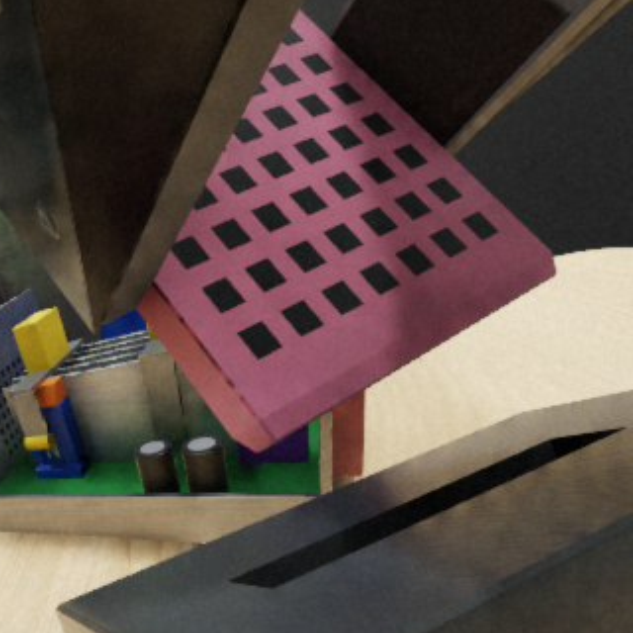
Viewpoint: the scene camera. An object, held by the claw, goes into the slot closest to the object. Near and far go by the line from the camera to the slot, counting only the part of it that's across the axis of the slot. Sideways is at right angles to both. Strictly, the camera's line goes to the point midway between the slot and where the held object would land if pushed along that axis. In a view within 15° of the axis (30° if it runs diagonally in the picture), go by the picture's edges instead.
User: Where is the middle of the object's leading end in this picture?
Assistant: (419, 356)

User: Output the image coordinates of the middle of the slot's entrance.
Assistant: (435, 501)

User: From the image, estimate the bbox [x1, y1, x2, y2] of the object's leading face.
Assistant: [253, 271, 563, 456]

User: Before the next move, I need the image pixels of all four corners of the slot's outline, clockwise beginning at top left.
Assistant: (226, 581), (551, 438), (628, 426), (272, 589)

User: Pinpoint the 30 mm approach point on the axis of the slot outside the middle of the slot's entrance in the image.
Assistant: (351, 280)

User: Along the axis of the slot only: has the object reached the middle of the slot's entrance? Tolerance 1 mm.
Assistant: No

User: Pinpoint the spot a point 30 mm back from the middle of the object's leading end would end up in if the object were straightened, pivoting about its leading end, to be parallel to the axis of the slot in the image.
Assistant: (336, 140)

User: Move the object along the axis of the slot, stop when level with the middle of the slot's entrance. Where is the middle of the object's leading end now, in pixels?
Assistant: (470, 488)

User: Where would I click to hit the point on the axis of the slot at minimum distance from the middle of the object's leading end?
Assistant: (384, 369)

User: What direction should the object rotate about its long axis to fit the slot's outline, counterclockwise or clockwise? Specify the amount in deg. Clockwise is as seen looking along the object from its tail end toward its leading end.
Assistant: Clockwise, 1°

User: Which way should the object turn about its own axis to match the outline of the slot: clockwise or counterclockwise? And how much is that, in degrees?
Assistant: Clockwise, 1°

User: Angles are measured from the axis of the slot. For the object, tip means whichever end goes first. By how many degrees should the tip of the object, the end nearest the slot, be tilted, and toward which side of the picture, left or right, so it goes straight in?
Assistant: 15° to the left

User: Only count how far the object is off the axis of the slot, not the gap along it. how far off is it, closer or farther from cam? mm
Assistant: farther, 3.4 mm
